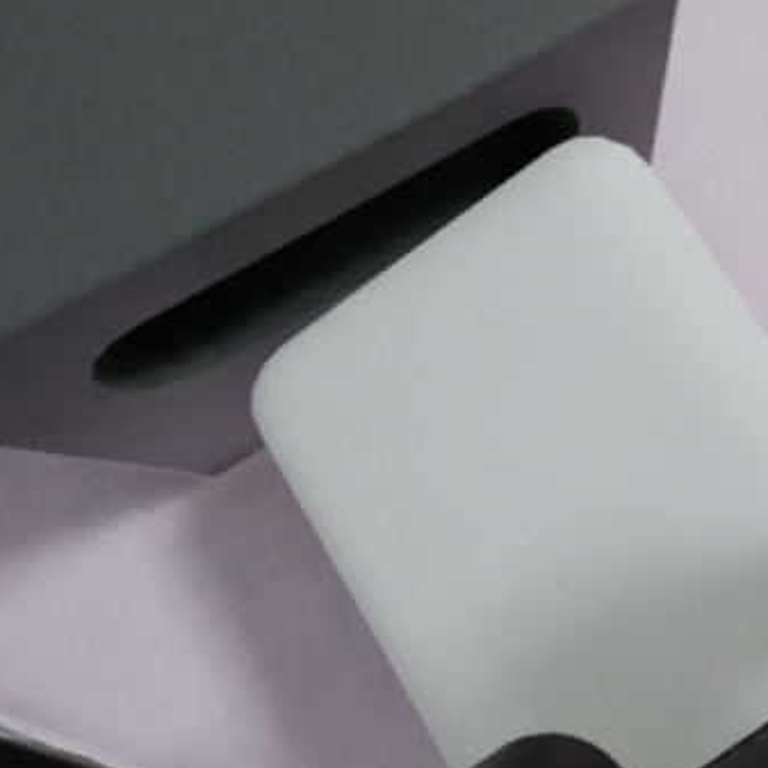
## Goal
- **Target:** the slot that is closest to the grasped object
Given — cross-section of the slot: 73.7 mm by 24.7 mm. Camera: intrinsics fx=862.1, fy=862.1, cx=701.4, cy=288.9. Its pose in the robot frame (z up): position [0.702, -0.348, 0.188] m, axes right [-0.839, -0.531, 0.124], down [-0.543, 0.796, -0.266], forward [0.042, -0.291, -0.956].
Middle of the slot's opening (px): (361, 246)
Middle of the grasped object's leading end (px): (424, 249)
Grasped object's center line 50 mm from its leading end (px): (604, 533)
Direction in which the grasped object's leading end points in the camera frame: [-0.56, -0.81, 0.17]
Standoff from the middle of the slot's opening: 3 mm
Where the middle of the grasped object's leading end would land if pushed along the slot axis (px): (414, 234)
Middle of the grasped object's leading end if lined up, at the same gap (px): (371, 262)
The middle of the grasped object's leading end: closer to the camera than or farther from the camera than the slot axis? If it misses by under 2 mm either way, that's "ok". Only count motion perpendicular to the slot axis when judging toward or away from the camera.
Farther
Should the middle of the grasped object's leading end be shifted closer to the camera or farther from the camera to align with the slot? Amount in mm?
Closer, 6 mm
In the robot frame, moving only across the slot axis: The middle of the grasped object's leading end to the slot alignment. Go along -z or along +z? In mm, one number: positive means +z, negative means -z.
6
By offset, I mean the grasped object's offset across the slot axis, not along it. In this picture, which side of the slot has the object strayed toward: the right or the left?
It has strayed toward the right.
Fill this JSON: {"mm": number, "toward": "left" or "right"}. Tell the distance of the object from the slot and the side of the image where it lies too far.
{"mm": 7, "toward": "right"}
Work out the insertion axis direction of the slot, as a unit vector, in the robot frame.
[0.92, -0.39, 0.00]
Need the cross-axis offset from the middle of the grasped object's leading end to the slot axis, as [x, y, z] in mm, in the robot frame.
[2.8, 6.7, 5.9]
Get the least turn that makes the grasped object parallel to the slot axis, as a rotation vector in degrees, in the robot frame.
[0, -1, 1]
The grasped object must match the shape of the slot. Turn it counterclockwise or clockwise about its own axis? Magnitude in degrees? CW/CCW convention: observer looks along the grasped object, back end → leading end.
Clockwise, 19 deg
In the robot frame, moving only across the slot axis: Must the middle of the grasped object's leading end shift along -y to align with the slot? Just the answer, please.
No
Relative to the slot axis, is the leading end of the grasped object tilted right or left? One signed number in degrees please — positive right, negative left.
1
